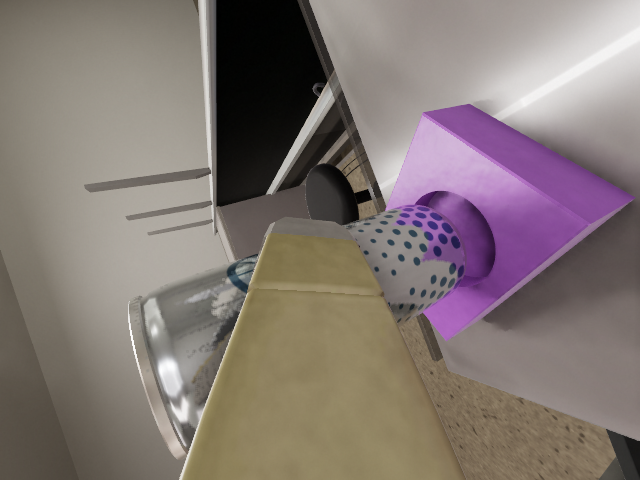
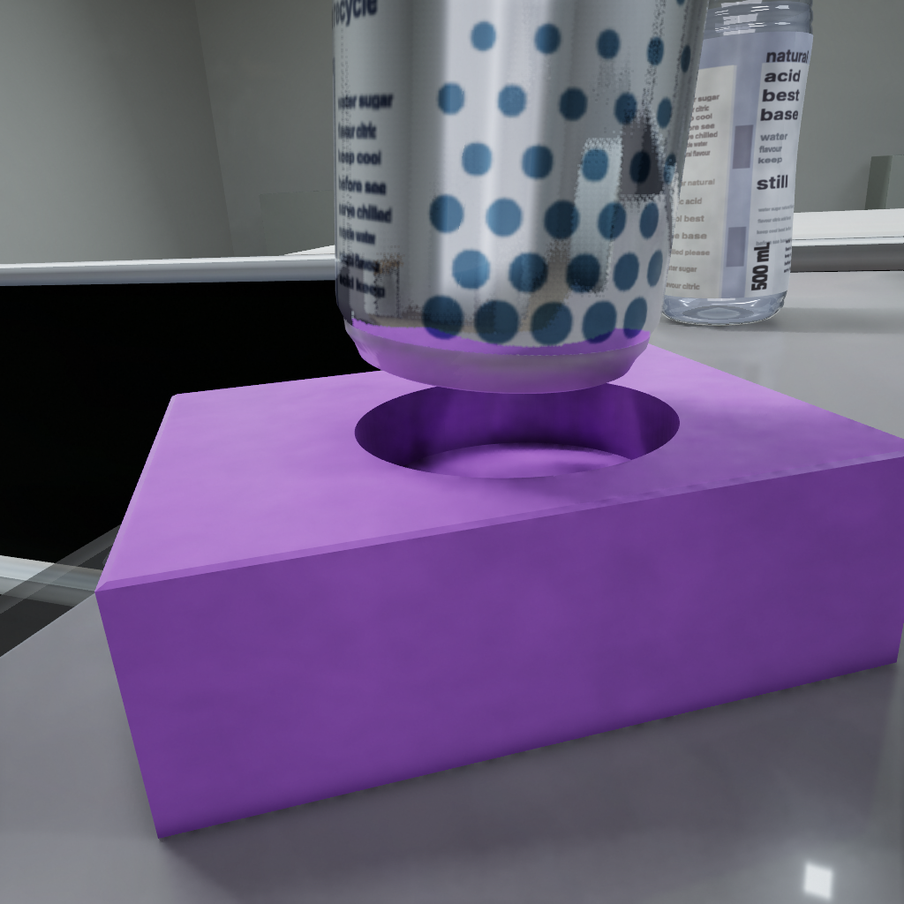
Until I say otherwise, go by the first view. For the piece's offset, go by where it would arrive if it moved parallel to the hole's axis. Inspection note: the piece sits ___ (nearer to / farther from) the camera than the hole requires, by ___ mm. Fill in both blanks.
Farther from, 3.2 mm

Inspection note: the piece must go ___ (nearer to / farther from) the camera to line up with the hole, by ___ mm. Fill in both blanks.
Nearer to, 3.2 mm

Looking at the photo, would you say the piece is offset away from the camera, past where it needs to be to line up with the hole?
Yes

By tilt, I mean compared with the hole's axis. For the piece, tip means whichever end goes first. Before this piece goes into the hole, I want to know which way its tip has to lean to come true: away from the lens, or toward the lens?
Toward the lens

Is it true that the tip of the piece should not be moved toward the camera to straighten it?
No

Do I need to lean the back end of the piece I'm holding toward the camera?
No.
